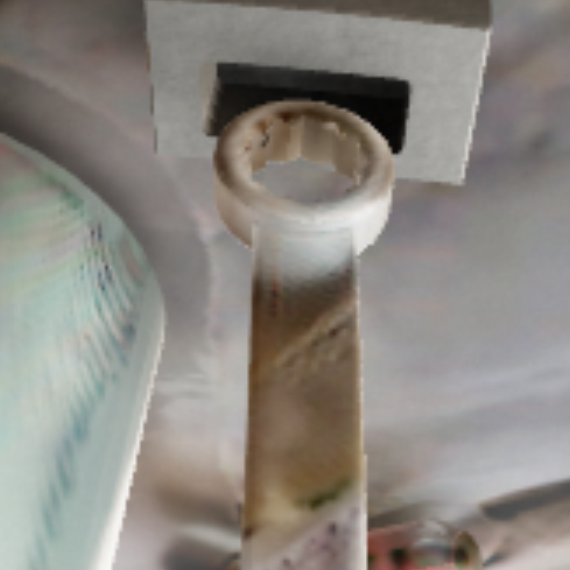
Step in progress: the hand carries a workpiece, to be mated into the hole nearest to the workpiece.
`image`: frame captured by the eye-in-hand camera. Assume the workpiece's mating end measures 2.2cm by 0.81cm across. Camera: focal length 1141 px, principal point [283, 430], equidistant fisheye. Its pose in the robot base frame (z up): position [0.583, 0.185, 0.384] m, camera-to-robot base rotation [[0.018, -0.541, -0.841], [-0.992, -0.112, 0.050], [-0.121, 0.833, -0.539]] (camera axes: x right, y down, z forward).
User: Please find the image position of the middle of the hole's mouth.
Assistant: [303, 108]

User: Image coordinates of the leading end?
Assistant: [301, 120]

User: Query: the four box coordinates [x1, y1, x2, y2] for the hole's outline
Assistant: [199, 60, 412, 156]

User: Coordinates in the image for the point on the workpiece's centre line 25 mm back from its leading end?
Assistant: [296, 263]

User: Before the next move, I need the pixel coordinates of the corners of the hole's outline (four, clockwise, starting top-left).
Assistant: [199, 60], [412, 80], [402, 156], [202, 136]

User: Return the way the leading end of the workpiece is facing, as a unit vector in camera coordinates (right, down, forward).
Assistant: [0.03, -0.84, 0.54]

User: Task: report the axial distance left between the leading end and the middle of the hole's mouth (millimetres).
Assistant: 3

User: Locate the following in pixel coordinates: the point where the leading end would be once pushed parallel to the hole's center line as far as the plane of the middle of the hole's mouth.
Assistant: [304, 105]

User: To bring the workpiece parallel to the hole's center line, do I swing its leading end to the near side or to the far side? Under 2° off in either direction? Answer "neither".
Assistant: neither

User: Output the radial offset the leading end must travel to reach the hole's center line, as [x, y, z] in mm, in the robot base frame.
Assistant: [-0.5, 0.1, 0.0]

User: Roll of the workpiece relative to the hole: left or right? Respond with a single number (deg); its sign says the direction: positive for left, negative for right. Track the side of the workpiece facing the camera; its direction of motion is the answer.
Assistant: -1

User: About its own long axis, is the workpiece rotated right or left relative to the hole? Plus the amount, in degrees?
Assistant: 1° right

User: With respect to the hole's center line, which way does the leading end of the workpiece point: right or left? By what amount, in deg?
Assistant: 5° left

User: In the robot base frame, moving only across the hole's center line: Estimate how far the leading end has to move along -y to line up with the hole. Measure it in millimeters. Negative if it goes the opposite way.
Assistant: 0

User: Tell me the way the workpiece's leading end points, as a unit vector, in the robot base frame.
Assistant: [0.00, 0.09, -1.00]
